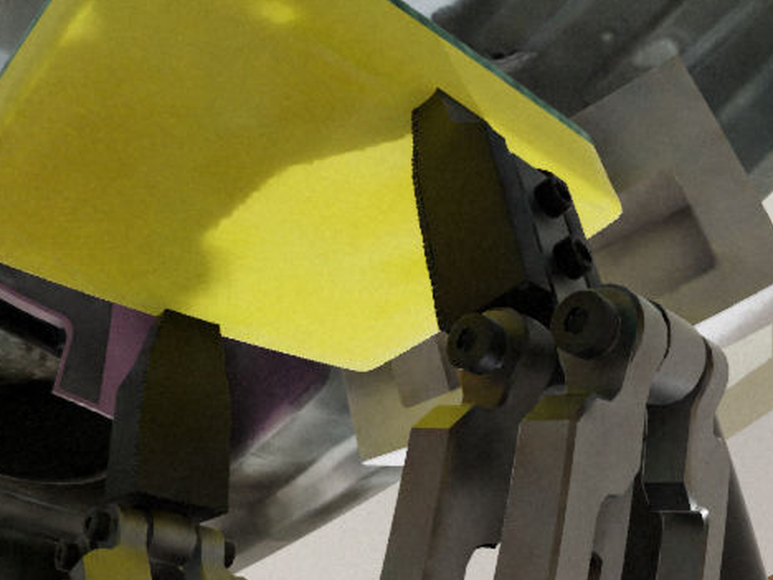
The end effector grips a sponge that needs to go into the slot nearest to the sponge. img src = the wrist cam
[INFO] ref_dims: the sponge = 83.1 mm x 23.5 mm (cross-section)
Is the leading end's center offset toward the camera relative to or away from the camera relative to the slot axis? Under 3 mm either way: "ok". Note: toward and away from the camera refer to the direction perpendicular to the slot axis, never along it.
away
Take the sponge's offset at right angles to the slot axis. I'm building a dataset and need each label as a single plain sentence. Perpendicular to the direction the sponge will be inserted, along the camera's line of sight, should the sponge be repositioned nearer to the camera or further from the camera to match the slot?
It should be repositioned nearer to the camera.
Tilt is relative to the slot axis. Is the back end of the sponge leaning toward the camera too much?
No
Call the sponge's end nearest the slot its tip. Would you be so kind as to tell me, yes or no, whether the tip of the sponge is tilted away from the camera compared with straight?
No
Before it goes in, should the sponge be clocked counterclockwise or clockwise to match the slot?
clockwise
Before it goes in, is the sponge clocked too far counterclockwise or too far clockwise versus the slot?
counterclockwise
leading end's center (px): x=474, y=265
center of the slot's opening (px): x=535, y=296
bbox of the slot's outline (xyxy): [379, 164, 719, 410]
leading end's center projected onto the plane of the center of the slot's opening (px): x=493, y=275
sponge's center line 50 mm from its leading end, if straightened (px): x=359, y=204
